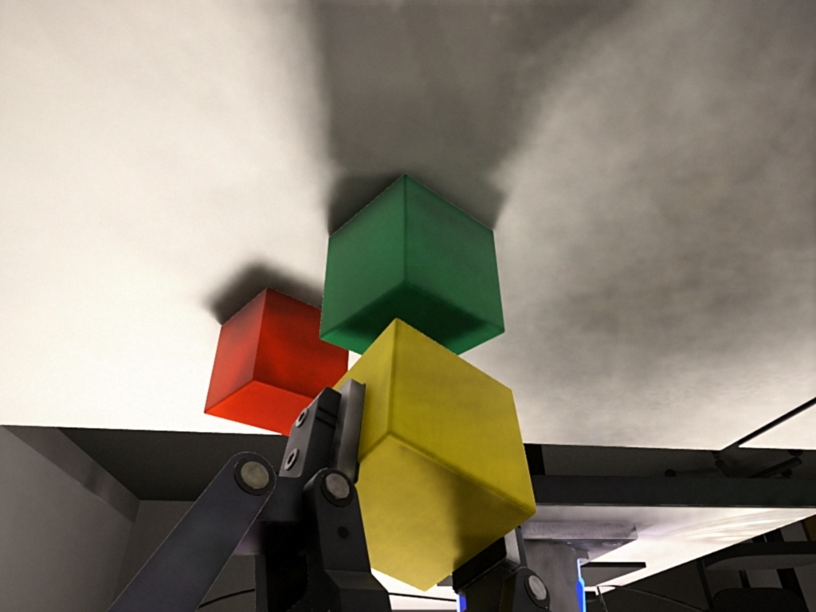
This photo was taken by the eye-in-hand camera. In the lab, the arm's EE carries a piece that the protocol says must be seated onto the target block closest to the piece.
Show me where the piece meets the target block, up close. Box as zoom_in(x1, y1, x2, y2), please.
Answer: zoom_in(220, 232, 600, 612)
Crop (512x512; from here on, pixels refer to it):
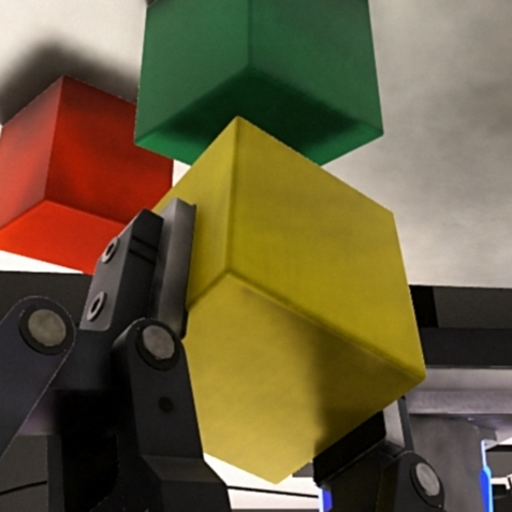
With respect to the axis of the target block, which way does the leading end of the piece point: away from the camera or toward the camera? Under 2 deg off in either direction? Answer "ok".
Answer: away
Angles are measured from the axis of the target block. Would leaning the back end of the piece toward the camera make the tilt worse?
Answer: Yes
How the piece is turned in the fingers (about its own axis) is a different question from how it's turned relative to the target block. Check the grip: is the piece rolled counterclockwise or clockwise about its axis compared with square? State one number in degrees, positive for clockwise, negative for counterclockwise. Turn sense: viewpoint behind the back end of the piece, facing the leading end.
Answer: 0
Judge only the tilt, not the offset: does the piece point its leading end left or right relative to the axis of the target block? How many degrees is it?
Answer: 1 deg right
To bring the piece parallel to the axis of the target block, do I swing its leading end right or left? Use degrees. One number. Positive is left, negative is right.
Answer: 1
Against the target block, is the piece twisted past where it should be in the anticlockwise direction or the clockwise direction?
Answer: anticlockwise
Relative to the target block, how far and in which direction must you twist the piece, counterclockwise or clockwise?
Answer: Twist it 5° clockwise.
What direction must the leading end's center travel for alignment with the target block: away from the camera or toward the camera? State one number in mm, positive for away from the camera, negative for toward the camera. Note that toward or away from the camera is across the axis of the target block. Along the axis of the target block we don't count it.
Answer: 0
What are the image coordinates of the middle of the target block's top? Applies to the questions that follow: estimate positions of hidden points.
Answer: (257, 140)
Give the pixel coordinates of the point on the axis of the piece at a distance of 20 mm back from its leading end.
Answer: (257, 283)
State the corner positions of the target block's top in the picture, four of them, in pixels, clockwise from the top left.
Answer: (130, 144), (249, 66), (386, 136), (263, 196)
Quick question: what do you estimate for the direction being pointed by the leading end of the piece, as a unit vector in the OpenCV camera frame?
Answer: [0.02, -0.55, 0.84]
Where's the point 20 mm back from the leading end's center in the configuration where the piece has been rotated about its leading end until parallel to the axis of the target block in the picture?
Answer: (259, 301)
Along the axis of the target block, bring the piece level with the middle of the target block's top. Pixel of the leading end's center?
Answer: (257, 141)
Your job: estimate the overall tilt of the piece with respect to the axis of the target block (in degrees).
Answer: 24
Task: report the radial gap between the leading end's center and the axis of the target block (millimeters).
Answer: 0
